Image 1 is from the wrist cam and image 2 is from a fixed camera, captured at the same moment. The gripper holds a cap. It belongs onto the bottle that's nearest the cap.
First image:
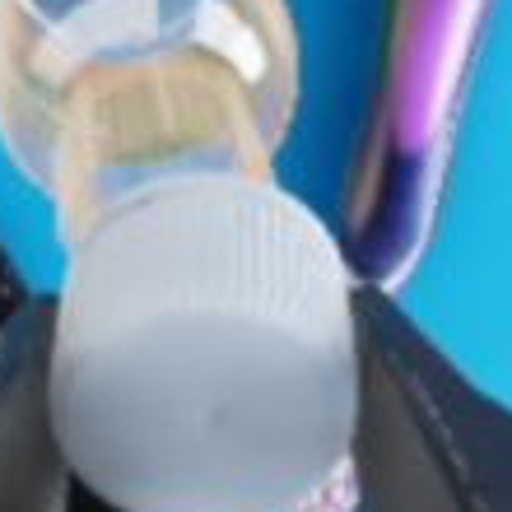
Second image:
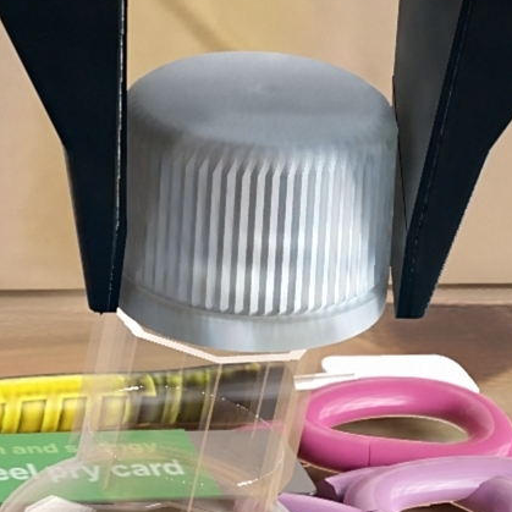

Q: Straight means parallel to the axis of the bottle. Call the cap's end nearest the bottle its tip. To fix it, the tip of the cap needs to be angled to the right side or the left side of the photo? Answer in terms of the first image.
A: It needs to be angled to the left side.
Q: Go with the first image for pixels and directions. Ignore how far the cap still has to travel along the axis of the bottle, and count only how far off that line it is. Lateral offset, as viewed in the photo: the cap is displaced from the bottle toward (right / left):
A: Right
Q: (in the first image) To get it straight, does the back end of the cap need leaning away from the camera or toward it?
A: Away from the camera
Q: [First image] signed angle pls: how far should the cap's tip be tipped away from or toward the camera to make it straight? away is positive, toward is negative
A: -2.7°
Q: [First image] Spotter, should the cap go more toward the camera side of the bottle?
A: Yes
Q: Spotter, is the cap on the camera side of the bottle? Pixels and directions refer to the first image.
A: No
